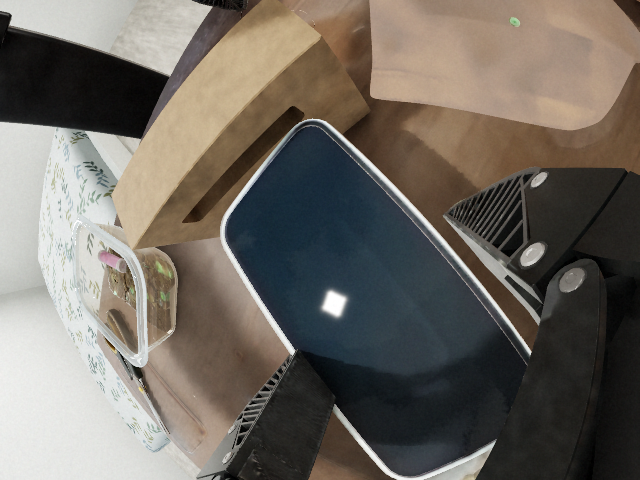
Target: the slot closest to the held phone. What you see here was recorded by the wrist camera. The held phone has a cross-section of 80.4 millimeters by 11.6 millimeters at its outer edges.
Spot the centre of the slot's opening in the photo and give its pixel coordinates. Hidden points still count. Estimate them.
(237, 171)
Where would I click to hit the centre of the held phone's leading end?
(261, 173)
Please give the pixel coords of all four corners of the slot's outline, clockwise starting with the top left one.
(292, 104), (307, 115), (199, 221), (180, 223)
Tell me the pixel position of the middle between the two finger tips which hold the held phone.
(380, 305)
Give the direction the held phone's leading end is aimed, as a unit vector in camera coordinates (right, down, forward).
[-0.58, -0.74, 0.34]
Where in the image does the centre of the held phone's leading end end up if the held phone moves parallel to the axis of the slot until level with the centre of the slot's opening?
(255, 164)
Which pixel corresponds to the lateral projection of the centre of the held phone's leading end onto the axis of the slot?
(243, 180)
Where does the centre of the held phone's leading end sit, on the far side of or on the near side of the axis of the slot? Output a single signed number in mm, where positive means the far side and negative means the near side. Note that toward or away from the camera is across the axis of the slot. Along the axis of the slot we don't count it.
5.1
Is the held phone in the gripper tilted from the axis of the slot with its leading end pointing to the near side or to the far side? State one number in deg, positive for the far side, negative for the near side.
12.5
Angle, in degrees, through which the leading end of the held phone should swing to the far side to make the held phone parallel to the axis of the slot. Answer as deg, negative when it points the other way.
-12.5
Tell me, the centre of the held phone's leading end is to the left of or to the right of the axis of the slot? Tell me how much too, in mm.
right, 9.3 mm
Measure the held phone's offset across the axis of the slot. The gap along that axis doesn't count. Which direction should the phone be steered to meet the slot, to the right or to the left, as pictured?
It should be steered to the left.
